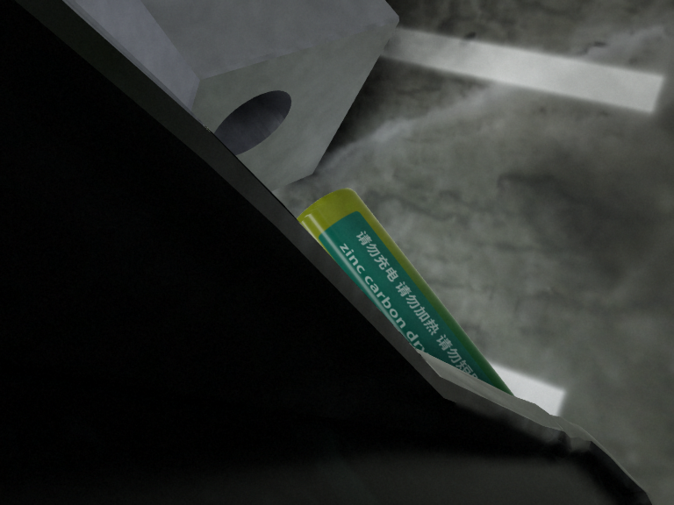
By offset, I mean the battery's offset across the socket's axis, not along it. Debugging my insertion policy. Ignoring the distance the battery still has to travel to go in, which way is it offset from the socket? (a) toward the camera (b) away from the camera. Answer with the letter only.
a
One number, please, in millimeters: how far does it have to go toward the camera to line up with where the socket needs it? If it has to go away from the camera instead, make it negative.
-8 mm
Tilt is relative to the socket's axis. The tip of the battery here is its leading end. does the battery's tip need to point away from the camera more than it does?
no
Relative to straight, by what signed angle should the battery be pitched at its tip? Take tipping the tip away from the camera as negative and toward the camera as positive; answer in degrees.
+2°
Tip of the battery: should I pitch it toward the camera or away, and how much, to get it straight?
Toward, 2°
